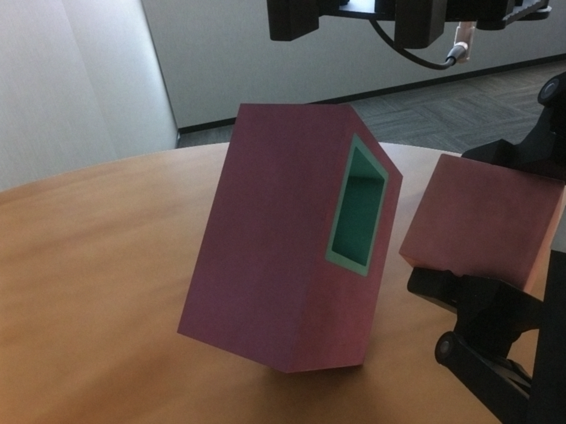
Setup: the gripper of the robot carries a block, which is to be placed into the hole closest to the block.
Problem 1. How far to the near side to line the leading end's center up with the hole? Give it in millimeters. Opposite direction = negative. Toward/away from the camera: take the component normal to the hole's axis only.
-1.8
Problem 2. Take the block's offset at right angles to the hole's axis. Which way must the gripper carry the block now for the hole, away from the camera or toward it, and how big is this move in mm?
Away from the camera, 1.8 mm.
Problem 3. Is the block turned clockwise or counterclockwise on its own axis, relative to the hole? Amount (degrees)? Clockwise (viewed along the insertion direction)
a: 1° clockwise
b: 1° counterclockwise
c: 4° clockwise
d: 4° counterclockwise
c
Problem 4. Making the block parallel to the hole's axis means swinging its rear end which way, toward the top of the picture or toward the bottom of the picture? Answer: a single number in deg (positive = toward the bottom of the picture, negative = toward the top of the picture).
-10
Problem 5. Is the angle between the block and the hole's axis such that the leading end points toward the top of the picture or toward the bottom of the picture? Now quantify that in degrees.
up, 10°
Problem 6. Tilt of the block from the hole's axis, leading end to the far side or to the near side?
far side
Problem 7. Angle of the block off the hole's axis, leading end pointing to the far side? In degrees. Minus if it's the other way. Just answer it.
3
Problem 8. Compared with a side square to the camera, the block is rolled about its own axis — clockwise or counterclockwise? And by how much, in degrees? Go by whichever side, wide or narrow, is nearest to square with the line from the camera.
clockwise, 14°
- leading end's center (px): (429, 219)
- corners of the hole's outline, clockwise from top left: (355, 145), (384, 179), (365, 267), (331, 250)
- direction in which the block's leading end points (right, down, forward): [-0.78, -0.30, 0.54]
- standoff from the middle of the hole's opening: 22.0 mm
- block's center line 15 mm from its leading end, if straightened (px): (484, 226)
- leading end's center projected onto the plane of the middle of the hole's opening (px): (359, 209)
